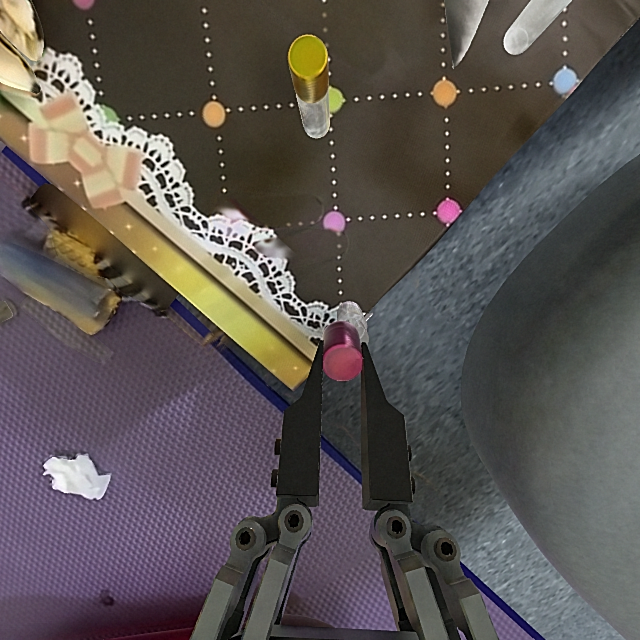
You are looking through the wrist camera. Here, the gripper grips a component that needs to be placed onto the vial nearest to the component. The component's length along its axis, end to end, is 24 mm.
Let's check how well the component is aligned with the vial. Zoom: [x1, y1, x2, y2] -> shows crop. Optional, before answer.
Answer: [300, 290, 400, 390]
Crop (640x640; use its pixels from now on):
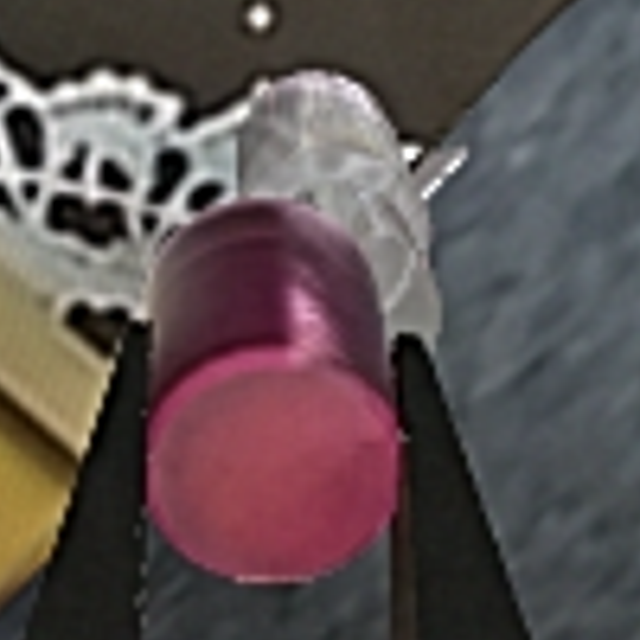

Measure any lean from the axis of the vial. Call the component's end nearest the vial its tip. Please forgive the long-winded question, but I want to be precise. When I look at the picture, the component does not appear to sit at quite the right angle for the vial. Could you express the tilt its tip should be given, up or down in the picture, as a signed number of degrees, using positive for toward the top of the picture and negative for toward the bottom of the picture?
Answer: -13°

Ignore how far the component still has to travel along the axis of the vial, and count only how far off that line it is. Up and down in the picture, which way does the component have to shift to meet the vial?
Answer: Down

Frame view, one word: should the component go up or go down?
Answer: down
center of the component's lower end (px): [261, 305]
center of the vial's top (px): [355, 312]
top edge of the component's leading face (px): [263, 196]
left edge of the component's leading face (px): [143, 304]
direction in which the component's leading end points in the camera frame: [0.02, -0.39, 0.92]
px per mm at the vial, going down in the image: 13.2

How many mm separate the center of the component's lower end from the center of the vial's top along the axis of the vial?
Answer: Can't tell exactly from nearly end-on: roughly 0 to 11 mm. A look from the side would help.
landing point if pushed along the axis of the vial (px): [259, 286]
